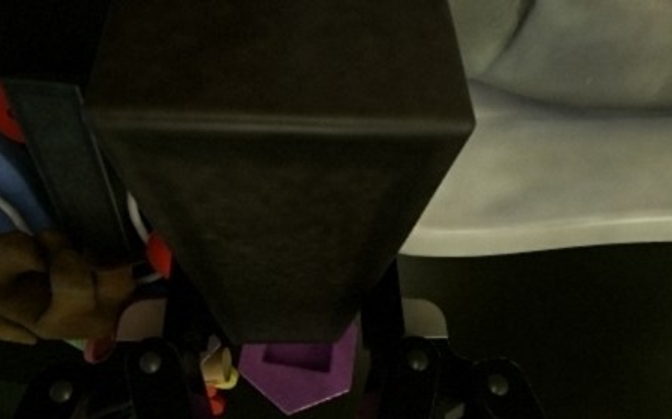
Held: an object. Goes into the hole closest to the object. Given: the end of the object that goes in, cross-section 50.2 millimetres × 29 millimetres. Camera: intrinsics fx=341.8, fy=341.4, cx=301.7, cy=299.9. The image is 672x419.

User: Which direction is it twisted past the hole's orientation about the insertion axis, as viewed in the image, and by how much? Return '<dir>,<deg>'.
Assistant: counterclockwise,10.5

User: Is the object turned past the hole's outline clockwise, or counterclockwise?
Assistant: counterclockwise

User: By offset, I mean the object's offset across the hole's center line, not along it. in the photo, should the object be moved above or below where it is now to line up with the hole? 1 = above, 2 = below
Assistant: 1

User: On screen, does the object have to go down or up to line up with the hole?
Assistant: Up

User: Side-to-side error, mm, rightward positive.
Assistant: -10.4 mm
